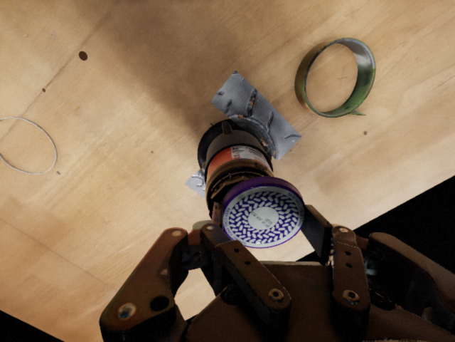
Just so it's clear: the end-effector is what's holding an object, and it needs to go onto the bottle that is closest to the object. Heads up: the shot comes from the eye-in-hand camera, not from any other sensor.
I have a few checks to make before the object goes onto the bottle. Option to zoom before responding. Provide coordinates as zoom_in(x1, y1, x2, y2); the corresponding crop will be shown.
zoom_in(200, 130, 360, 290)
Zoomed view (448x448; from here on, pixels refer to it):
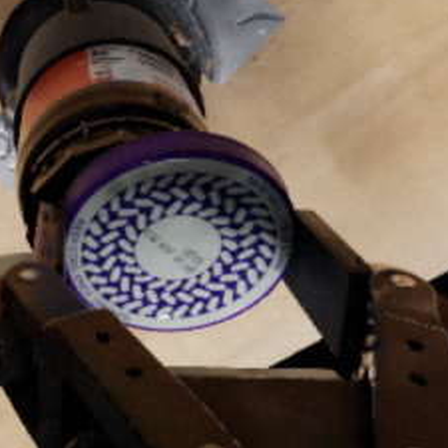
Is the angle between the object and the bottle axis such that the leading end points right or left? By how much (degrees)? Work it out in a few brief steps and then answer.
Leading end at x=173, y=228
10 mm back along its center line: x=178, y=252
If it were straight, that would be at x=179, y=250
The difference has a component of 0.9 px left
At about 3.67 px/mm, that's 0.9 / 3.67 = 0.2 mm
Its rear end leans asin(0.2 / 10) = 1° that way, so its leading end points right
=> 1 deg right
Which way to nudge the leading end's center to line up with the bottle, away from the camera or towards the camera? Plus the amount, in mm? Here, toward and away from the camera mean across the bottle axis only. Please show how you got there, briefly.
Leading end at x=173, y=228, bottle at x=126, y=230
Gap along the axis ≈ 4.7 mm
Pushed straight on, it lands at x=170, y=219
Its miss has a component of 2.2 px towards the camera
Scale that way ≈ 2.78 px/mm
Offset = 2.2 / 2.78 = 0.8 mm
=> 0.8 mm away
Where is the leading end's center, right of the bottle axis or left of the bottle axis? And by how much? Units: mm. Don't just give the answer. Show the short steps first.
Leading end at x=173, y=228, bottle at x=126, y=230
Gap along the axis ≈ 4.7 mm
Pushed straight on, it lands at x=170, y=219
Its miss has a component of 45.3 px right
Scale that way ≈ 3.37 px/mm
Offset = 45.3 / 3.37 = 13.4 mm
=> 13.4 mm right
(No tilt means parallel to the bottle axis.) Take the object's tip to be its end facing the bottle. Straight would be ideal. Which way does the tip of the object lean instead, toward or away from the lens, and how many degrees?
Toward the lens, 5°
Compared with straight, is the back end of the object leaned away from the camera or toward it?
Away from the camera
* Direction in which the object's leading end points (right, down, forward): [-0.01, -0.49, 0.87]
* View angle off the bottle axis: 36 deg
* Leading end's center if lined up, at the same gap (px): x=128, y=240
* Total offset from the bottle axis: 13.5 mm
